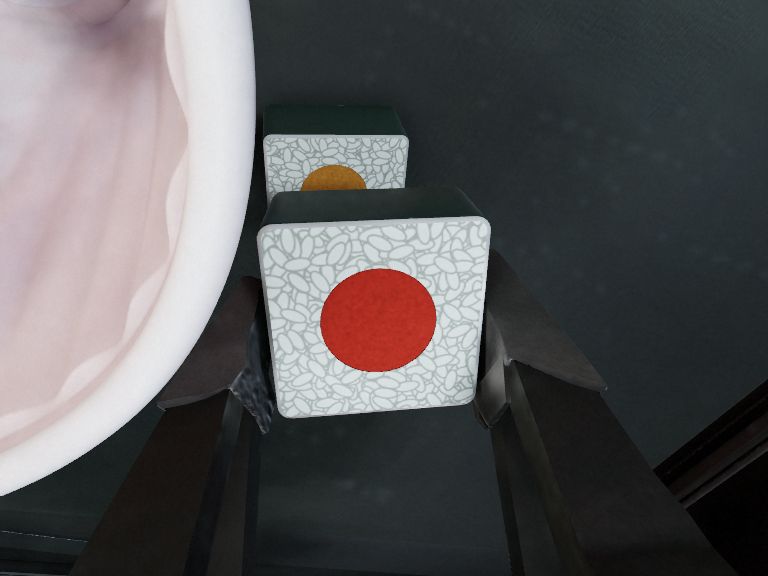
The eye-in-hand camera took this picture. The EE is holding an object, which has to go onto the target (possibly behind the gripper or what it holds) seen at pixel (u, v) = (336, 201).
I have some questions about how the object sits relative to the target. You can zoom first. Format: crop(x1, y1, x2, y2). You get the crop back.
crop(140, 0, 540, 400)
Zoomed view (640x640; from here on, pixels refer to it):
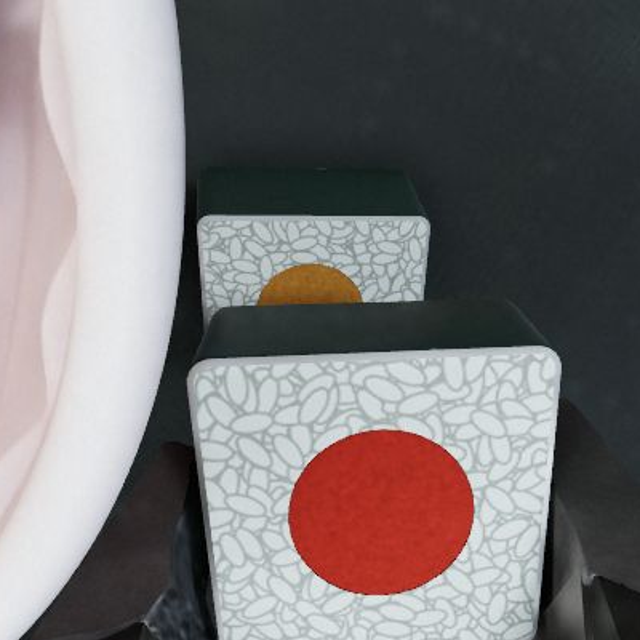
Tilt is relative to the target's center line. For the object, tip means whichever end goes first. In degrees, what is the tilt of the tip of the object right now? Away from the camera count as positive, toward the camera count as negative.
+16°
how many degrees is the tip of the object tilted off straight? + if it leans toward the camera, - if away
-16°
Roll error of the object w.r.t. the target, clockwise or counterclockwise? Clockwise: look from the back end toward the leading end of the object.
counterclockwise
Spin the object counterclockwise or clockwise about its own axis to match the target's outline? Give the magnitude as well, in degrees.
3° clockwise
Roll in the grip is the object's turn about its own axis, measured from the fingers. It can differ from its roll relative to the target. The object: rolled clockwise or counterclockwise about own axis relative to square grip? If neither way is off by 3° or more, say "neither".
neither
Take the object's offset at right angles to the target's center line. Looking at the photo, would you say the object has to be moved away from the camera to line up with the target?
Yes
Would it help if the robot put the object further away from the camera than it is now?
Yes
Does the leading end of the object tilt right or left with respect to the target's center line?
right
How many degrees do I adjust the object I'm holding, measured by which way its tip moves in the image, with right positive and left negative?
-3°
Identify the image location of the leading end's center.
x=369, y=442
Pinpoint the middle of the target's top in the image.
x=315, y=322
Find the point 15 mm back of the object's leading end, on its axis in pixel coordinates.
x=375, y=493
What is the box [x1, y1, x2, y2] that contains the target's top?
[193, 216, 434, 417]
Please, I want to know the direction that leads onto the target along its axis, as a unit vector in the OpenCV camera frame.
[-0.16, -0.62, 0.77]
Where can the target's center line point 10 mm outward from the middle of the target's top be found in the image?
x=321, y=354
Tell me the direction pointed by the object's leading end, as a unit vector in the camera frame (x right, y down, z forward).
[-0.07, -0.40, 0.91]
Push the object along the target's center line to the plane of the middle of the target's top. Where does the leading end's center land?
x=334, y=294
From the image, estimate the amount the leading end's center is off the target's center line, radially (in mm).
6.0
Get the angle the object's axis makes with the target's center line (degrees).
16
